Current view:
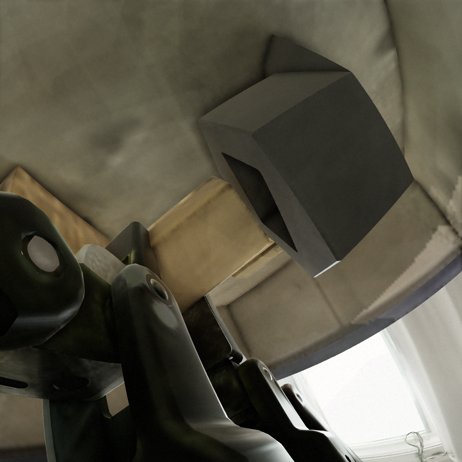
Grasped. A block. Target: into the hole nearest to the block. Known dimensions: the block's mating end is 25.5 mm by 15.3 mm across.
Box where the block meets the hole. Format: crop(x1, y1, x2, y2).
crop(120, 80, 330, 290)
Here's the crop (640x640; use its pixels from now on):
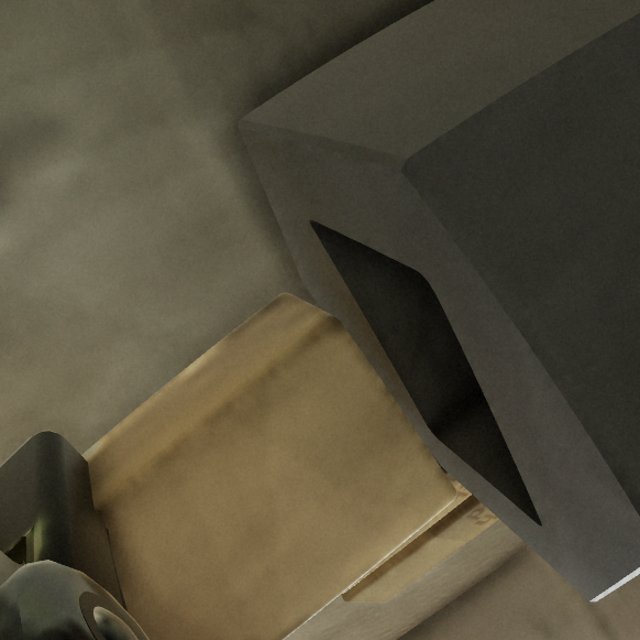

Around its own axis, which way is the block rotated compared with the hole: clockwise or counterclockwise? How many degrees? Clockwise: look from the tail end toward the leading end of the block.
counterclockwise, 8°

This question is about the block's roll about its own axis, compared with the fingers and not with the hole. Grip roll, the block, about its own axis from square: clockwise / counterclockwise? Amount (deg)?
counterclockwise, 2°
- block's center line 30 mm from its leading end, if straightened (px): [148, 571]
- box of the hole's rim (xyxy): [304, 215, 545, 531]
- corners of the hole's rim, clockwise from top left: [304, 215], [427, 276], [545, 531], [431, 433]
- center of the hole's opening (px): [430, 375]

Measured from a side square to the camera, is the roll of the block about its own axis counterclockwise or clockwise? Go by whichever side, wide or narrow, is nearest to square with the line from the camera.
clockwise
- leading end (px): [373, 390]

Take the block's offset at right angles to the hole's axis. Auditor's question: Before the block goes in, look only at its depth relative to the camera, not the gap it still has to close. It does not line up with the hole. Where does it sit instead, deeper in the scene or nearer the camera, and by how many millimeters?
Deeper in the scene, 10 mm

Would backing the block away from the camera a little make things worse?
Yes
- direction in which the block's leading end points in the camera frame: [0.76, -0.65, 0.06]
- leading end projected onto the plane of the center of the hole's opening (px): [398, 371]

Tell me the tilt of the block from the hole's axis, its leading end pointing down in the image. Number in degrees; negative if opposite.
-2

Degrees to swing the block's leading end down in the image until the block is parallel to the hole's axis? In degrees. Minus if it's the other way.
2
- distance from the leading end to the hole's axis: 0.010 m
